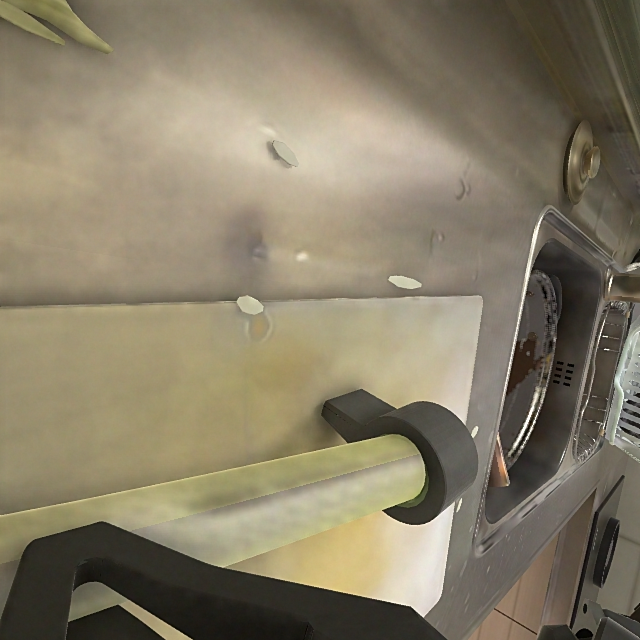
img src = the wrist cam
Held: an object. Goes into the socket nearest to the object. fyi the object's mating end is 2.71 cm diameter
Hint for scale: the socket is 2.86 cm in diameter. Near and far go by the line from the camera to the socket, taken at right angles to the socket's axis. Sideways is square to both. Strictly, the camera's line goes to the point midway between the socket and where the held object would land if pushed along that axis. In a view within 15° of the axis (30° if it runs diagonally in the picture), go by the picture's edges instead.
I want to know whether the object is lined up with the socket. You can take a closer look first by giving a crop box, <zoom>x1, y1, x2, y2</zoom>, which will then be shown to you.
<zoom>210, 360, 490, 640</zoom>
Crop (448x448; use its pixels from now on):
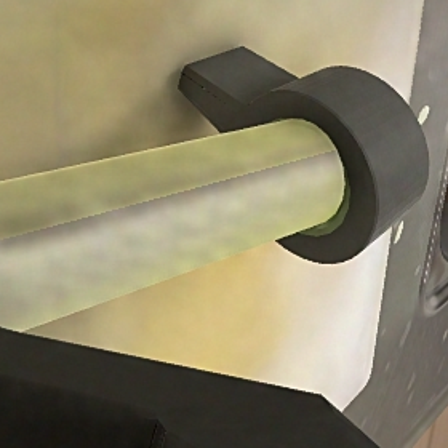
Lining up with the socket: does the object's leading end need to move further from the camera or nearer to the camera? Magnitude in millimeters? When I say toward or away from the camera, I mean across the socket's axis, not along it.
Further, 5.1 mm
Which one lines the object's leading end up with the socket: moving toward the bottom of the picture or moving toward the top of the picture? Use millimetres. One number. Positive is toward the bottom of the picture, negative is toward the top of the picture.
0.6
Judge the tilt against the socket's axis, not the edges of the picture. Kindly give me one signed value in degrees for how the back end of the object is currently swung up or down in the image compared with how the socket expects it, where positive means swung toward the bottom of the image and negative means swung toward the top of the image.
-10°
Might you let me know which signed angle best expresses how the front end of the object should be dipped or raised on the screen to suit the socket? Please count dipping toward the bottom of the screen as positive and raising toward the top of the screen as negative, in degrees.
-10°
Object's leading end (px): (303,170)
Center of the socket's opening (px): (298,176)
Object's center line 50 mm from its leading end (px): (159,206)
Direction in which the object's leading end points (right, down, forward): [0.75, 0.08, 0.66]
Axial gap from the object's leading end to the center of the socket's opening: 2.6 mm
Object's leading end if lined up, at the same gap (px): (292,179)
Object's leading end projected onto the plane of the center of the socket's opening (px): (308,167)
